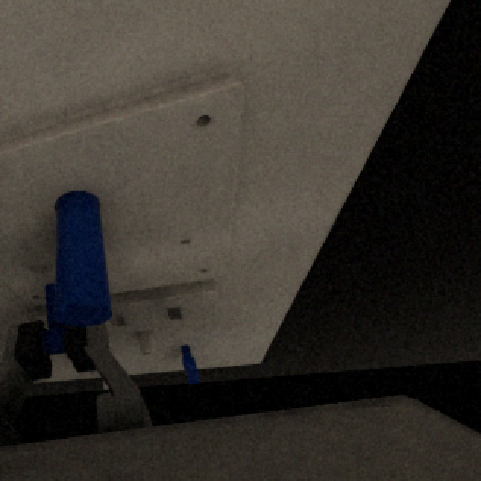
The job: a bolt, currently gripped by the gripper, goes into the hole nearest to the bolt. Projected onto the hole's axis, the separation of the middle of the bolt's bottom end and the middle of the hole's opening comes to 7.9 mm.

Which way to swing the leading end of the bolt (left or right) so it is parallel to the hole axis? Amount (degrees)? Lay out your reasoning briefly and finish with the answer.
Leading end at (53, 286)
20 mm back along its center line: (57, 331)
If it were straight, that would be at (51, 329)
The difference has a component of 5.4 px right
At about 2.31 px/mm, that's 5.4 / 2.31 = 2.3 mm
Its tail end leans asin(2.3 / 20) = 7° that way, so its leading end points left
Answer: right, 7 degrees
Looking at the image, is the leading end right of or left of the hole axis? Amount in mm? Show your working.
Leading end at (53, 286), hole at (38, 269)
Gap along the axis ≈ 7.9 mm
Pushed straight in, it lands at (53, 271)
Its miss has a component of 15.2 px right
Scale that way ≈ 2.02 px/mm
Offset = 15.2 / 2.02 = 7.5 mm
Answer: right, 7.5 mm
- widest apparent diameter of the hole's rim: 18 px
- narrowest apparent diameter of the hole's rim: 9 px
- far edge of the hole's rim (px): (38, 273)
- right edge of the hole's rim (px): (47, 269)
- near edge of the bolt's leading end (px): (53, 282)
